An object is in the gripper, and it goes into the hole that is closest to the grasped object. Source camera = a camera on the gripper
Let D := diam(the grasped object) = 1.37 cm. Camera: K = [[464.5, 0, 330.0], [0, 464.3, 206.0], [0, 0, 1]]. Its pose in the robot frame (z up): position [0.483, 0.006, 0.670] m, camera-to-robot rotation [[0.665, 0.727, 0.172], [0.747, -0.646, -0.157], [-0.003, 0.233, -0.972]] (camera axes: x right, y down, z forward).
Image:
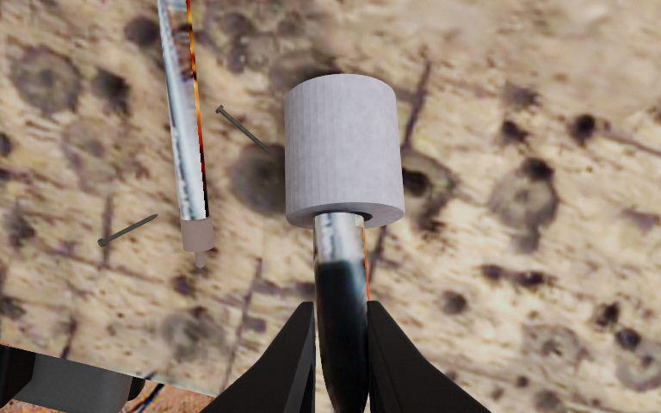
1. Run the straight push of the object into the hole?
No. Move the object 0.2 cm to the right and 0.5 cm further from the camera. Then guide it straight in.
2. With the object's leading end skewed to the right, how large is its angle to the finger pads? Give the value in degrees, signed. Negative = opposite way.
-1
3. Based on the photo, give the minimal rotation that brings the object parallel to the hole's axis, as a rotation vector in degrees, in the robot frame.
[-1, -1, 0]
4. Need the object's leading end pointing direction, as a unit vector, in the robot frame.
[-0.68, 0.56, -0.47]
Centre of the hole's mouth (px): (345, 218)
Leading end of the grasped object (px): (338, 217)
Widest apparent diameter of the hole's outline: 54 px
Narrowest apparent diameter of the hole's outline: 13 px
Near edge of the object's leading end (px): (338, 211)
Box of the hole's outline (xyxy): [318, 211, 372, 224]
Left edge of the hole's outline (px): (317, 219)
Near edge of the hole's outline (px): (345, 211)
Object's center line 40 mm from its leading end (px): (344, 379)
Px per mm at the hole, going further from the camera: 0.9
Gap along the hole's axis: 0.1 cm
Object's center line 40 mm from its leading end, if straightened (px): (345, 379)
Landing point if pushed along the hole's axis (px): (338, 214)
